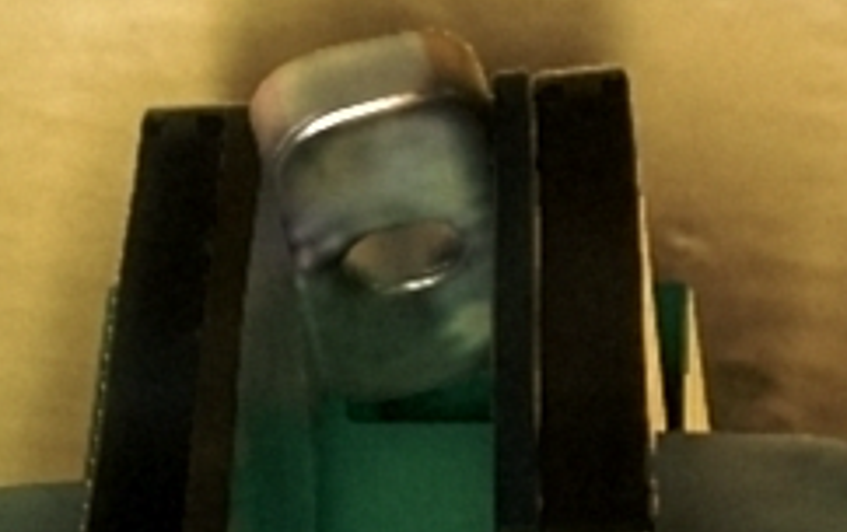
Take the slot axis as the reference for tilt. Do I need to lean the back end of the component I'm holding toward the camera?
Yes.

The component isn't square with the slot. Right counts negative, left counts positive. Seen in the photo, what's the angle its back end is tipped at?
-2°

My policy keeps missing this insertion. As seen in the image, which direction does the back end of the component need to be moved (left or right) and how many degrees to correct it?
Left, 2 degrees

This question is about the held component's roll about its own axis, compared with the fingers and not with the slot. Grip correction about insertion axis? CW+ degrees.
+12°

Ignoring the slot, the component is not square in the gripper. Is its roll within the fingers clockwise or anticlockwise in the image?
Anticlockwise

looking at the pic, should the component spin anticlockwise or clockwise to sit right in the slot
clockwise

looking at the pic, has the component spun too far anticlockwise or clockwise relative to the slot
anticlockwise

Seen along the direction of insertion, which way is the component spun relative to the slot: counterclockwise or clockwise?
It's spun counterclockwise.

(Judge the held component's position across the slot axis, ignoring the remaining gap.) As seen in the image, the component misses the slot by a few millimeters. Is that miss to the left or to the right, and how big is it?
To the left, 2.2 mm

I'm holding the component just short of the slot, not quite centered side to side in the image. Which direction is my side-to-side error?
Leftward.
